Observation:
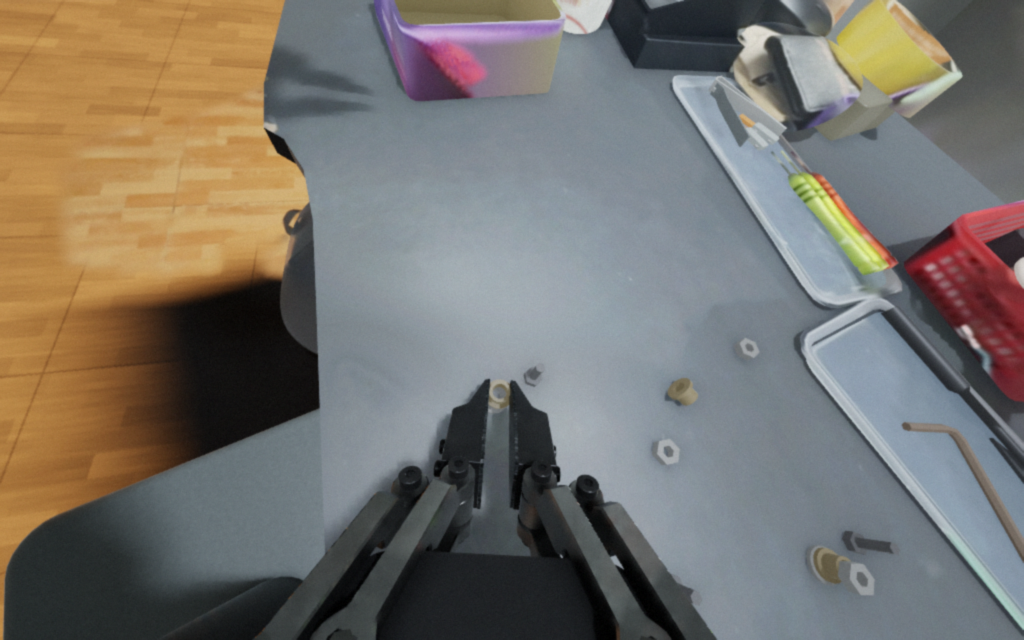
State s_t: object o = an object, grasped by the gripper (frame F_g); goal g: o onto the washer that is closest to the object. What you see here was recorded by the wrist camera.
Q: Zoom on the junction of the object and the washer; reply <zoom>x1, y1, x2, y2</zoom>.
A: <zoom>440, 350, 540, 450</zoom>
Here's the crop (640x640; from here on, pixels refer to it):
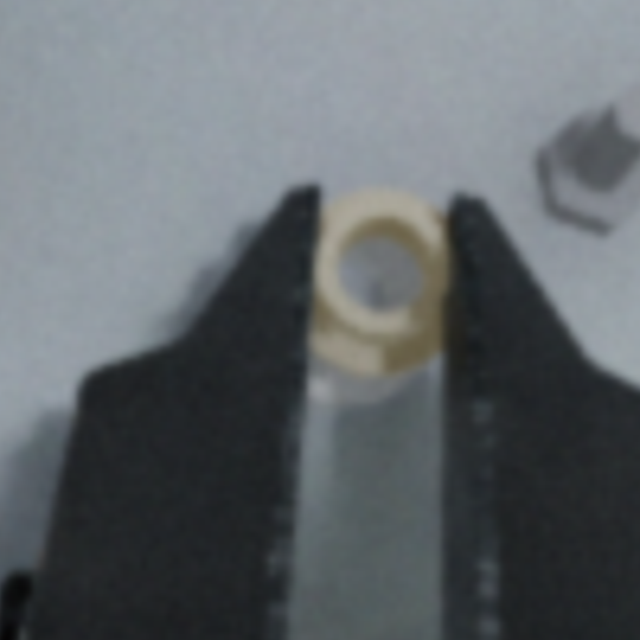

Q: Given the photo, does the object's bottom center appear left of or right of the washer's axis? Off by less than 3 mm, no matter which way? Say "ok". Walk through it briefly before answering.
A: Bottom at (377, 283), washer at (347, 299)
Gap along the axis ≈ 7.0 mm
Pushed straight on, it lands at (366, 303)
Its miss has a component of 19.1 px right
Scale that way ≈ 12.59 px/mm
Offset = 19.1 / 12.59 = 1.5 mm
So: ok

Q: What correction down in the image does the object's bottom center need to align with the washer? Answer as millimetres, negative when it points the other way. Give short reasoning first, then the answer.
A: Bottom at (377, 283), washer at (347, 299)
Gap along the axis ≈ 7.0 mm
Pushed straight on, it lands at (366, 303)
Its miss has a component of 3.8 px down in the image
Scale that way ≈ 12.67 px/mm
Offset = 3.8 / 12.67 = 0.3 mm
So: -0.3
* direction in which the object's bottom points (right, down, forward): [-0.08, 0.36, 0.93]
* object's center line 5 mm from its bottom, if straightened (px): (386, 268)
